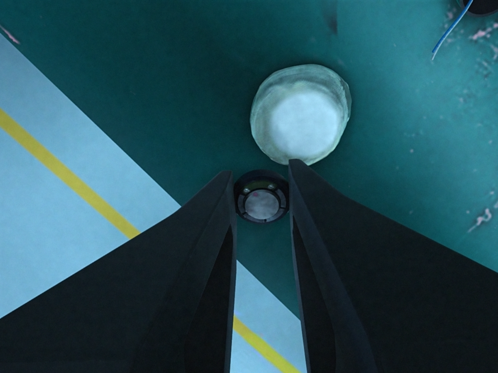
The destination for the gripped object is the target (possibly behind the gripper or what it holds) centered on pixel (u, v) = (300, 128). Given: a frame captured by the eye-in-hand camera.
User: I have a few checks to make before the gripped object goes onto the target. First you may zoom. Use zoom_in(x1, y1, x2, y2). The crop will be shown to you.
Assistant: zoom_in(160, 40, 440, 320)
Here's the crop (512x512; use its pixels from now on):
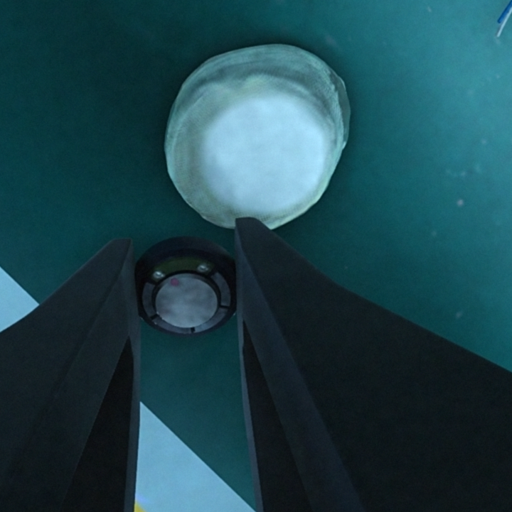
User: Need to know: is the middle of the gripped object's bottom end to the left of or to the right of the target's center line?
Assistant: left
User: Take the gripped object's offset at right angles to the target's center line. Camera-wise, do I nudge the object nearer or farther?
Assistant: nearer
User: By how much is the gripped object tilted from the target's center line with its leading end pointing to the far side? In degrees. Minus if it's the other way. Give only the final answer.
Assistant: -3
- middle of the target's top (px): (257, 162)
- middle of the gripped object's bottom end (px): (186, 282)
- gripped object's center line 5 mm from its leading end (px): (186, 303)
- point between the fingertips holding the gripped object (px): (185, 266)
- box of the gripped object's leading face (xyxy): [130, 235, 241, 326]
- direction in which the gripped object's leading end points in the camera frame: [0.02, -0.55, 0.83]
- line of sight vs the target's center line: 23 deg
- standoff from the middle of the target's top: 3 mm
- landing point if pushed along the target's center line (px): (186, 271)
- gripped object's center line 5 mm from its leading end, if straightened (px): (186, 301)
